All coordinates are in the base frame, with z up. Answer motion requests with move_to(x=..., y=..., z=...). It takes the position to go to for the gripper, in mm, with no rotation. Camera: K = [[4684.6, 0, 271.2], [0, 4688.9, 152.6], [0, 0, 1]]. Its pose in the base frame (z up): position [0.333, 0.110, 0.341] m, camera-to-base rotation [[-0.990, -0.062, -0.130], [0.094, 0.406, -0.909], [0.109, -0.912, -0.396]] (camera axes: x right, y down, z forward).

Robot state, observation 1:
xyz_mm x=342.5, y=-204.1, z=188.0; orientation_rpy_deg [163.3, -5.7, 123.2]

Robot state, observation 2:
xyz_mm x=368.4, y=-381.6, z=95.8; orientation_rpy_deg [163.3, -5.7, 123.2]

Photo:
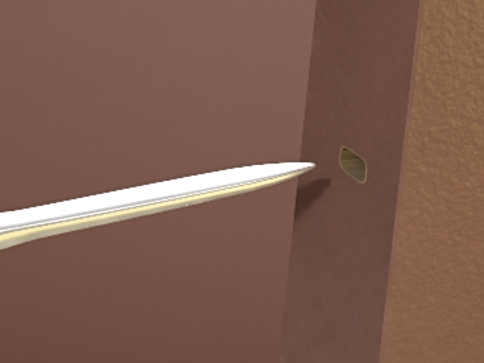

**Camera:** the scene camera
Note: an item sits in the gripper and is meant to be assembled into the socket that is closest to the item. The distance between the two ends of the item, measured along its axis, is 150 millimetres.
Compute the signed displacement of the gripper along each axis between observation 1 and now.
x=25.9, y=-177.5, z=-92.2

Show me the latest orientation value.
[163.3, -5.7, 123.2]

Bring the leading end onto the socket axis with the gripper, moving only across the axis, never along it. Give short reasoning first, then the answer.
Now at x=368.4, y=-381.6, z=95.8
Move by x=1.1, y=-2.4, z=-2.1
x: 368.4 + 1.1 = 369.5
y: -381.6 - 2.4 = -384.0
z: 95.8 - 2.1 = 93.7
=> move_to(x=369.5, y=-384.0, z=93.7)

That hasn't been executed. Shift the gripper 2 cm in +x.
move_to(x=388.4, y=-381.6, z=95.8)
